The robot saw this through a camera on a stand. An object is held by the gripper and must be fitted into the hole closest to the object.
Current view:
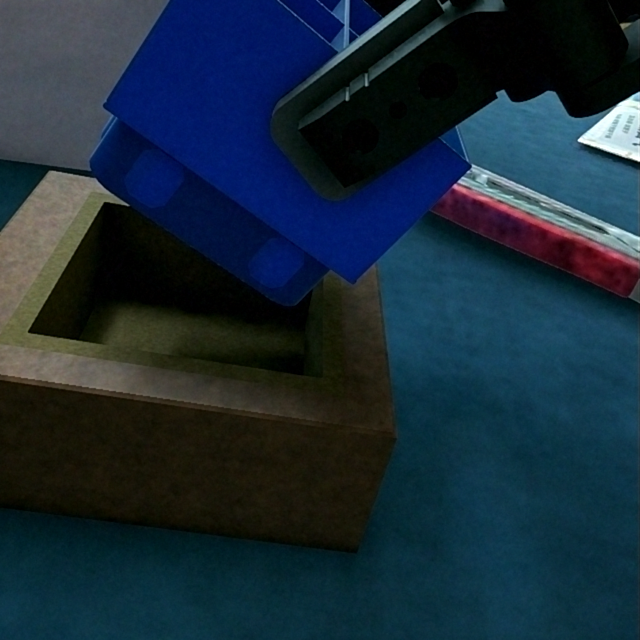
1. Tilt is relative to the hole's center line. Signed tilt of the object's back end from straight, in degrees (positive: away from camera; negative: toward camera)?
-5°

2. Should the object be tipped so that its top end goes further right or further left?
left

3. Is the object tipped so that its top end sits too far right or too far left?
right

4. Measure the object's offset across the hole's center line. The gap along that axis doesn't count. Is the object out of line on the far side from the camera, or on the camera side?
On the far side from the camera, 5.4 mm.

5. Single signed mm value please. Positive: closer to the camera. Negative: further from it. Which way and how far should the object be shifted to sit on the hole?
5.4

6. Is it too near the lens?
No

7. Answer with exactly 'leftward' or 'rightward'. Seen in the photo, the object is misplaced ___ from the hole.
rightward
